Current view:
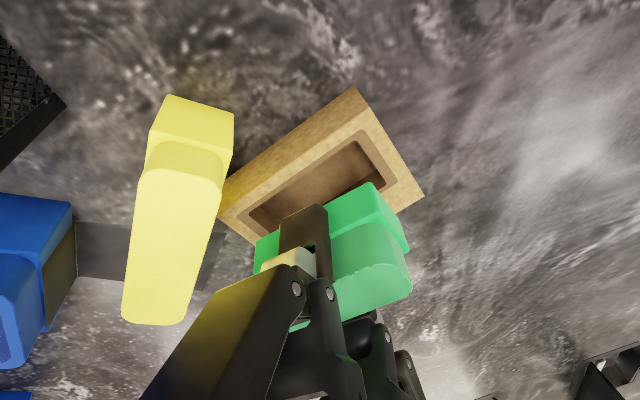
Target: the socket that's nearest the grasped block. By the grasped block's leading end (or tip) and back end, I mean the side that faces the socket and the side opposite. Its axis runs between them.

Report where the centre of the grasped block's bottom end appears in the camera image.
(326, 231)

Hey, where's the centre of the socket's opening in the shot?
(318, 198)

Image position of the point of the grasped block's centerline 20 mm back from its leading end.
(331, 265)

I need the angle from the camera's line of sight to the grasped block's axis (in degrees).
49

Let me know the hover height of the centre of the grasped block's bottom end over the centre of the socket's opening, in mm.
20.1

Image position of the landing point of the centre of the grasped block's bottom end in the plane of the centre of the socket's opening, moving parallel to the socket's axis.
(319, 205)

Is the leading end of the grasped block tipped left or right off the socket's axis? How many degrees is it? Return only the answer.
7° right

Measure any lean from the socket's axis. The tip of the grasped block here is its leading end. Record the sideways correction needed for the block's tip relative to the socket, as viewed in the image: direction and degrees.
Left, 7°

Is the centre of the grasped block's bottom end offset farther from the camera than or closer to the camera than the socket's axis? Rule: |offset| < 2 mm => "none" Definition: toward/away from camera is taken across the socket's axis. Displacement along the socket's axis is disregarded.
farther

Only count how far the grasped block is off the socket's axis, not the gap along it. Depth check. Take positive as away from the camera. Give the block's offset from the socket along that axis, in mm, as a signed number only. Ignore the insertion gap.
+4.5

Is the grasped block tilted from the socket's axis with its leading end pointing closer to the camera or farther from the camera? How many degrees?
3° closer

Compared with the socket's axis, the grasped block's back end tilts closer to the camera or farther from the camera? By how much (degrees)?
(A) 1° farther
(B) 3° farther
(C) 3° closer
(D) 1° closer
B
